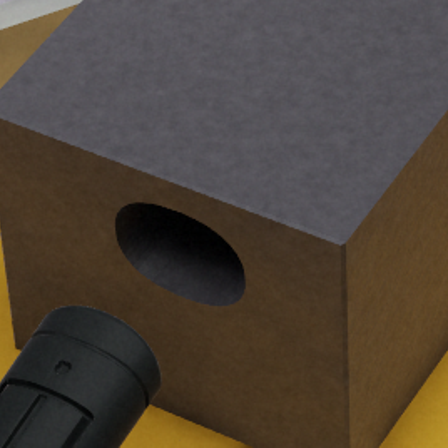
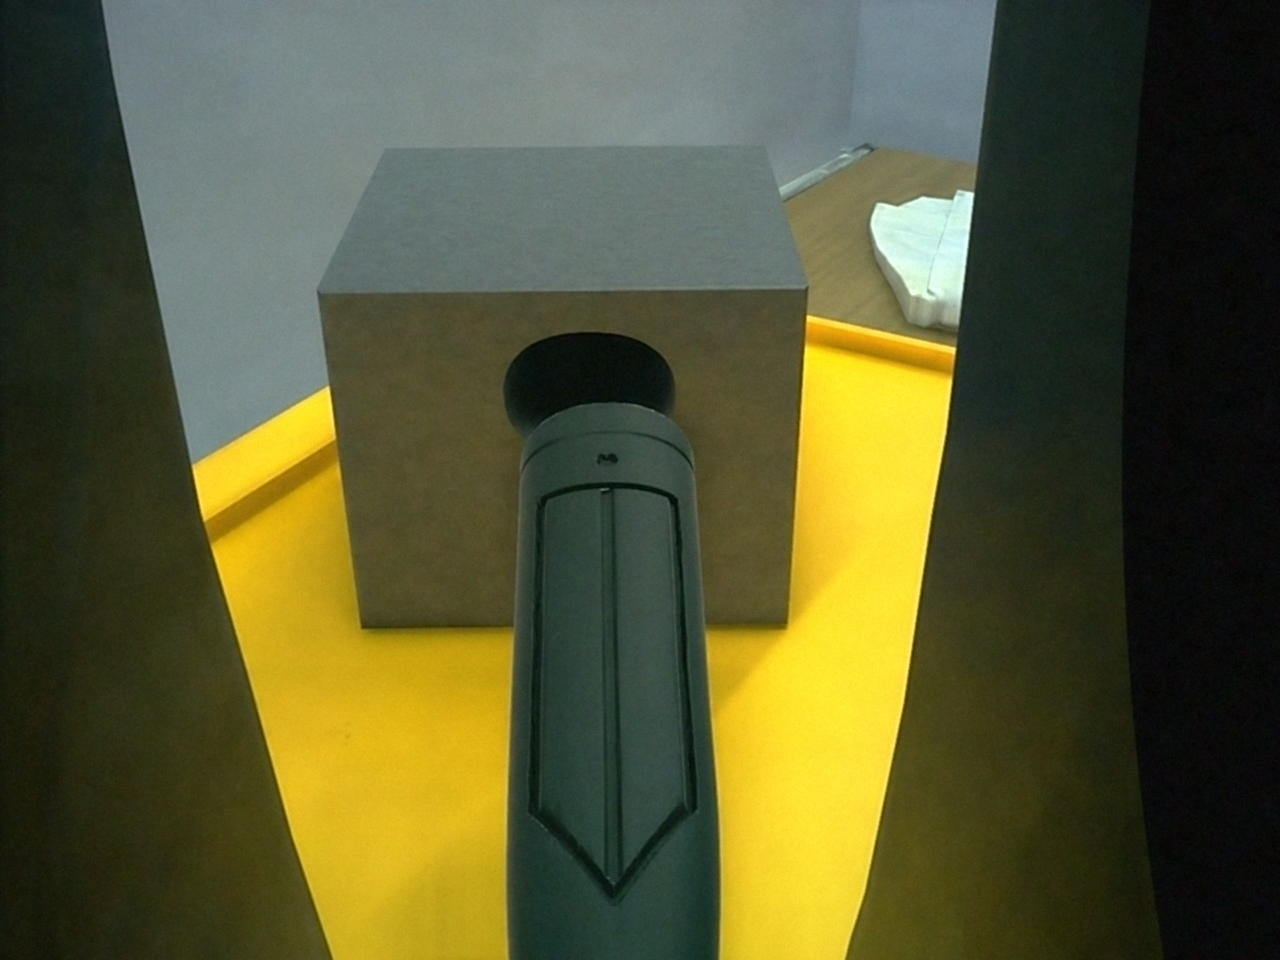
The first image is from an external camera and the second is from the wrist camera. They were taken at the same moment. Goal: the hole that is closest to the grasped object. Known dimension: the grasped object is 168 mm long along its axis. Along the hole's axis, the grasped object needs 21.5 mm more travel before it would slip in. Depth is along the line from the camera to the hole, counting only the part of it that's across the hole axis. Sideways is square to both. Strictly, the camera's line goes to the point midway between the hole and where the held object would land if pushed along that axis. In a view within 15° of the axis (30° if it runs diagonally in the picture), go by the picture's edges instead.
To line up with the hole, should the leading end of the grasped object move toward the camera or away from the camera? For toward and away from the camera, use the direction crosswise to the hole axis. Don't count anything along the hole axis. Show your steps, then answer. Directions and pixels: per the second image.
The second image: leading end at (607, 451), hole at (589, 395)
The first image: leading end at (112, 339), hole at (179, 254)
Let g be the gap along the axis, d the offset away from the second image's camera, and s the offset to the right in the second image
s ≈ 2.3 mm
In the second image it looks 6.0 mm out along the axis: 0.45 g + 0.89 d - 0.01 s = 6.0
In the first image it looks 14.6 mm out along the axis: 0.81 g + 0.53 d - 0.27 s = 14.6
Solving: g = 21.5 mm, d = -4.1 mm
Answer: away
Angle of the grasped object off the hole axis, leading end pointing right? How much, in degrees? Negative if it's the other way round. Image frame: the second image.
-1
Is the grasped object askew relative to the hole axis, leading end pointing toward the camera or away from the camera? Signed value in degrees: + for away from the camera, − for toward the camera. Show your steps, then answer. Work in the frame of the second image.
If it were straight, the grasped object would be seen about 29° from end-on
It's seen about 36° from end-on
Its back end leans 36 - 29 = 7° away from the camera, so its leading end points toward the camera
Answer: -7
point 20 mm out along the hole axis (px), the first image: (104, 346)
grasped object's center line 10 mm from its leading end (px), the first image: (74, 393)
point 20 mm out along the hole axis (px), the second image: (586, 476)
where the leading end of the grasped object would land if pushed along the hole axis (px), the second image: (608, 366)
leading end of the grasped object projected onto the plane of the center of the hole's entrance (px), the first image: (192, 240)
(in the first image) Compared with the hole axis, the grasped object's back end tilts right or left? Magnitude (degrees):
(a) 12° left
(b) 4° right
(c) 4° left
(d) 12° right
b
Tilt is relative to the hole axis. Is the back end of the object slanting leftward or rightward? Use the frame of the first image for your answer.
It slants rightward.
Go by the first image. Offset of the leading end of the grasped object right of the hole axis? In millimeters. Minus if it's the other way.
0.2
